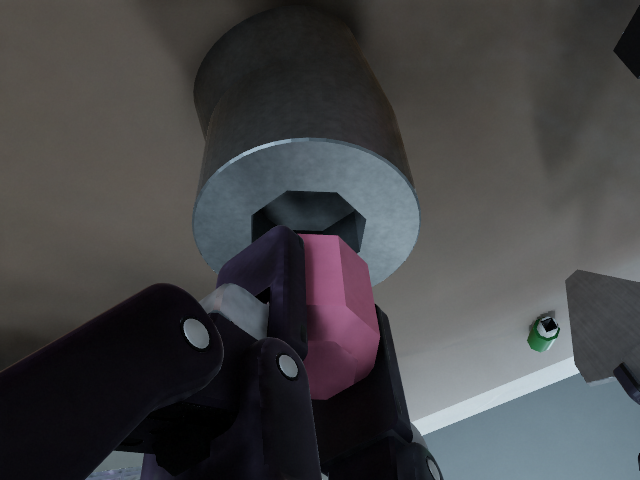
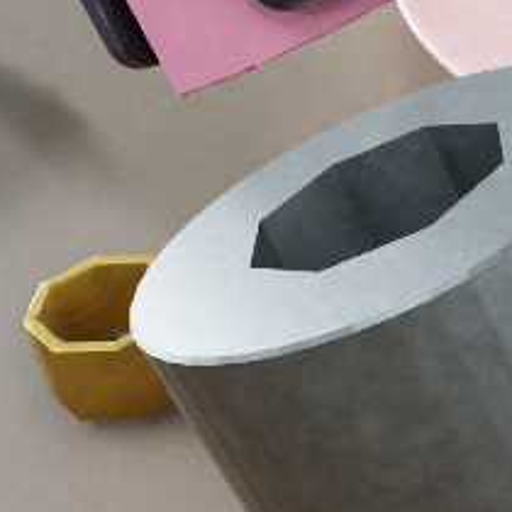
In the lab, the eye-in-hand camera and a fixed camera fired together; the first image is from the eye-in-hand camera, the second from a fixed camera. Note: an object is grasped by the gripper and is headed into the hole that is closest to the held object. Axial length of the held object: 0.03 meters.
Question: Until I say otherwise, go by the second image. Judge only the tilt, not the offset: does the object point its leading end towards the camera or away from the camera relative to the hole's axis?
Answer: towards

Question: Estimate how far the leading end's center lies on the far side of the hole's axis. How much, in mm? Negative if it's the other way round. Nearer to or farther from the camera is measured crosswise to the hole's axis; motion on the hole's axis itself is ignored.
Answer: +3.2

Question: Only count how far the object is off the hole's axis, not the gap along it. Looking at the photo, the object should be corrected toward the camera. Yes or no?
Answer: Yes

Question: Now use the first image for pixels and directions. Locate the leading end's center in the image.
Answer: (309, 279)

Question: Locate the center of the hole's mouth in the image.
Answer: (307, 234)

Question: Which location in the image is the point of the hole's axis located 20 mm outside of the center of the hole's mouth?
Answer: (310, 289)

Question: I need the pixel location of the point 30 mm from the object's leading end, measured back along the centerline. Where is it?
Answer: (312, 371)

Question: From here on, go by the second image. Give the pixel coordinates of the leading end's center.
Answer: (300, 38)

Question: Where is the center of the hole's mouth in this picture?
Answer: (376, 193)

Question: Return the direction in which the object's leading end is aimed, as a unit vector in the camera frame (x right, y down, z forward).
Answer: [0.40, 0.86, 0.32]

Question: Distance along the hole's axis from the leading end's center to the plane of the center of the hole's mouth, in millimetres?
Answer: 19.3 mm

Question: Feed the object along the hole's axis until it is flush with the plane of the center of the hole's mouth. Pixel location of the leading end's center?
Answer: (374, 184)

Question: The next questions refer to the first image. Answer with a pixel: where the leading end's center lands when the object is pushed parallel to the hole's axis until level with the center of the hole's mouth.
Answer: (307, 226)
